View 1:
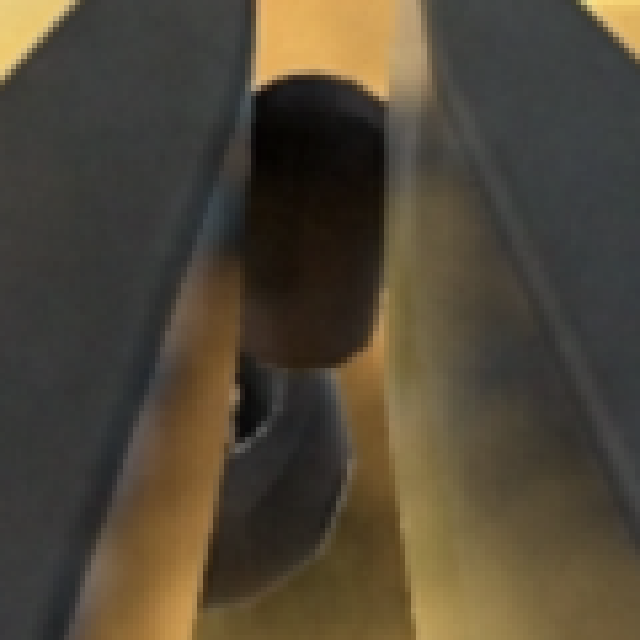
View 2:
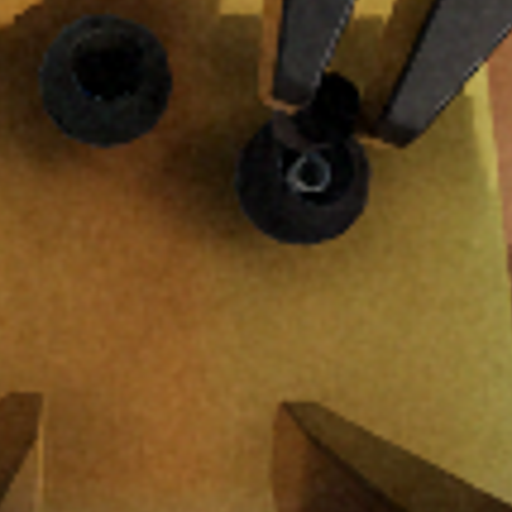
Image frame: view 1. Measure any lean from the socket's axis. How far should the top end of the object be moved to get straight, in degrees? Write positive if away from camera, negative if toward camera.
-11°
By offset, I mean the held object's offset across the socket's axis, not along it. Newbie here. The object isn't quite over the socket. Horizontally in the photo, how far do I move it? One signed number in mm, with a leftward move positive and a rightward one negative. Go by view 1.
+5 mm
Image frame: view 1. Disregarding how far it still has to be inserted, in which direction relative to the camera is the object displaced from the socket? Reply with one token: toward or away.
toward
